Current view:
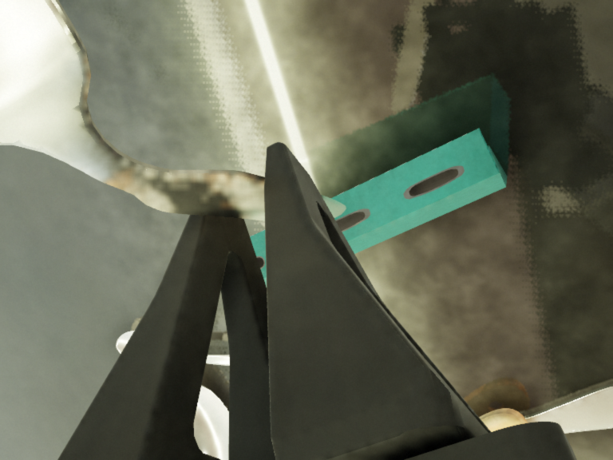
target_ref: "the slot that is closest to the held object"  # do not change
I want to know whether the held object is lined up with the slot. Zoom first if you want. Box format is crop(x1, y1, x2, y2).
crop(280, 160, 380, 260)
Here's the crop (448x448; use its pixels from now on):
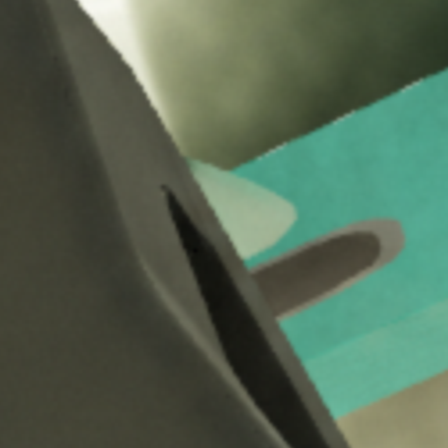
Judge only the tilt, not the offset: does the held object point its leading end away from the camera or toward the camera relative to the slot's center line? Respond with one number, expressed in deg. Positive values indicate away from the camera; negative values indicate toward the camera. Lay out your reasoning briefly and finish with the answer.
Leading end at (240, 253)
10 mm back along its center line: (193, 242)
If it were straight, that would be at (193, 242)
The difference has a component of 0.6 px toward the camera
At about 14.91 px/mm, that's 0.6 / 14.91 = 0.0 mm
Its tail end leans asin(0.0 / 10) = 0° that way
Answer: 0
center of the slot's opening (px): (279, 288)
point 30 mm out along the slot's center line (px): (137, 259)
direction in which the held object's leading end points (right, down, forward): [0.33, 0.05, 0.94]
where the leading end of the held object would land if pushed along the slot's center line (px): (282, 263)
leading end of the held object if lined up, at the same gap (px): (236, 279)
